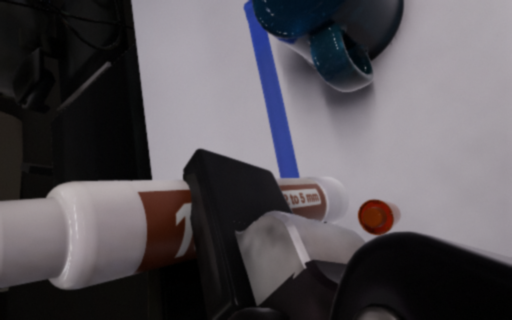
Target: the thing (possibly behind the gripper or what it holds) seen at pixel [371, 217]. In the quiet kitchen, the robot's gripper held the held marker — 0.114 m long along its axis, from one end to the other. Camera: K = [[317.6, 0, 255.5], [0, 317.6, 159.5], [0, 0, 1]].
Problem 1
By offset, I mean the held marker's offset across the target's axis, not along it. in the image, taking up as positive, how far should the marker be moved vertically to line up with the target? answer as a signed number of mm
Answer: -10.5 mm

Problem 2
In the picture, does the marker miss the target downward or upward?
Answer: It misses upward in the picture.

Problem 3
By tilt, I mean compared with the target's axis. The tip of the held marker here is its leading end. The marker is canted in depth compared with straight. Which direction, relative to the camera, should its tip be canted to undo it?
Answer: Away from the camera

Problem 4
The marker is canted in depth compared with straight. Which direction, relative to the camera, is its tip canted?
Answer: Toward the camera

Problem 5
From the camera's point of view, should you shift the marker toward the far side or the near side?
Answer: The far side

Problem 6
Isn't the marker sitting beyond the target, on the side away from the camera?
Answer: No

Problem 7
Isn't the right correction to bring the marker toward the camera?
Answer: No
